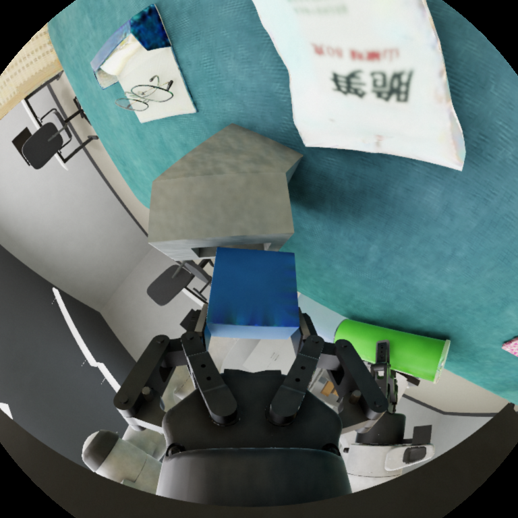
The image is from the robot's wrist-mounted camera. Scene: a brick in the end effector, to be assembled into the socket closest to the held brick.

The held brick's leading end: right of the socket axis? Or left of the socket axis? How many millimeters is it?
Right, 19.4 mm
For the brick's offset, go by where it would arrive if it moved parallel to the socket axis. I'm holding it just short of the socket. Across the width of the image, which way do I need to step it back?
To the left.
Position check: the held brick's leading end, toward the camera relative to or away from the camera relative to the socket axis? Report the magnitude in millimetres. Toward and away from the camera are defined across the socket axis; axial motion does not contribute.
Can't tell exactly from this view: probably between 21.0 mm toward and 3.0 mm toward. I'd look again from closer, or from another side.
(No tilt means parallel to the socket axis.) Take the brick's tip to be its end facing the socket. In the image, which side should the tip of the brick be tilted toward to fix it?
Left
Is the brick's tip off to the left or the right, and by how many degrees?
The right, 6°
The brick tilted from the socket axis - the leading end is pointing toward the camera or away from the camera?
Away
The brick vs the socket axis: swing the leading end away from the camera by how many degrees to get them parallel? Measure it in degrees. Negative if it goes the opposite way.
-24
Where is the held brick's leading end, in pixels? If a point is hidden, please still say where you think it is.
[254, 262]
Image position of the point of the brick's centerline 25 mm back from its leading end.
[253, 288]
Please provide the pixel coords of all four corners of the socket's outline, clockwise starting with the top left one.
[190, 248], [271, 242], [265, 253], [199, 257]
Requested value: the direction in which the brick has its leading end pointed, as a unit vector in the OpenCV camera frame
[0.01, -0.83, 0.56]
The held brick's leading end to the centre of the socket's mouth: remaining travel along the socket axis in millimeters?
14.0 mm
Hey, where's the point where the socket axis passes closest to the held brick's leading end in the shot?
[232, 265]
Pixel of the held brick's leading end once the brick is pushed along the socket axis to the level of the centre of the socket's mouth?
[252, 246]
